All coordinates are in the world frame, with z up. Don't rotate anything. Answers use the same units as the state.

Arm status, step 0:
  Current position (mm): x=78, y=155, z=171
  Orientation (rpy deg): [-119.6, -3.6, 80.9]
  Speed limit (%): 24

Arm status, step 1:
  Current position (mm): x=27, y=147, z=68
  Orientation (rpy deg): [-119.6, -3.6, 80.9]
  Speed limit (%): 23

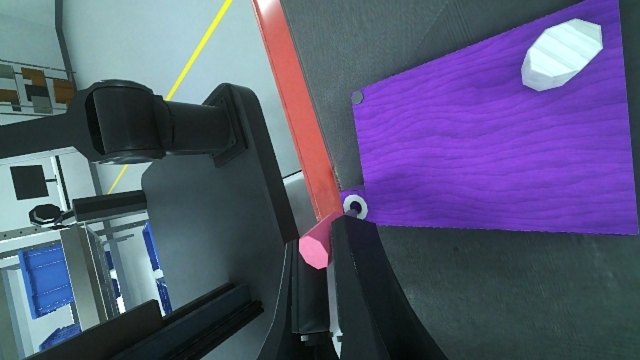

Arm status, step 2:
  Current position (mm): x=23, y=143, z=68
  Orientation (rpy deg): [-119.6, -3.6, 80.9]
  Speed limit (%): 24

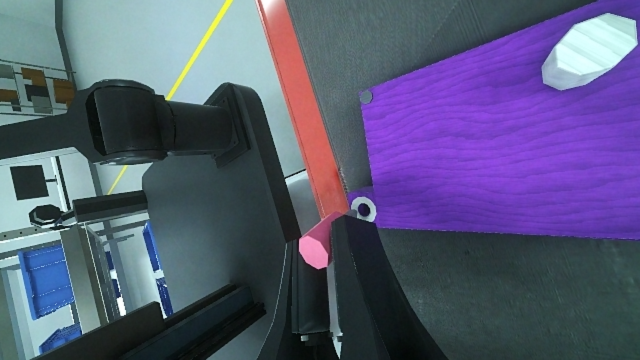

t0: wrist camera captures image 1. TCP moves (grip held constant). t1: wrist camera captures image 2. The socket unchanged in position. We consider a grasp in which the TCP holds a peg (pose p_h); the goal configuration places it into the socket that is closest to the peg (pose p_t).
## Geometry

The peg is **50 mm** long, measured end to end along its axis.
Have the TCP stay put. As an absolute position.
x=23, y=143, z=68

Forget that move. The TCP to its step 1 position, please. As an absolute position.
x=27, y=147, z=68
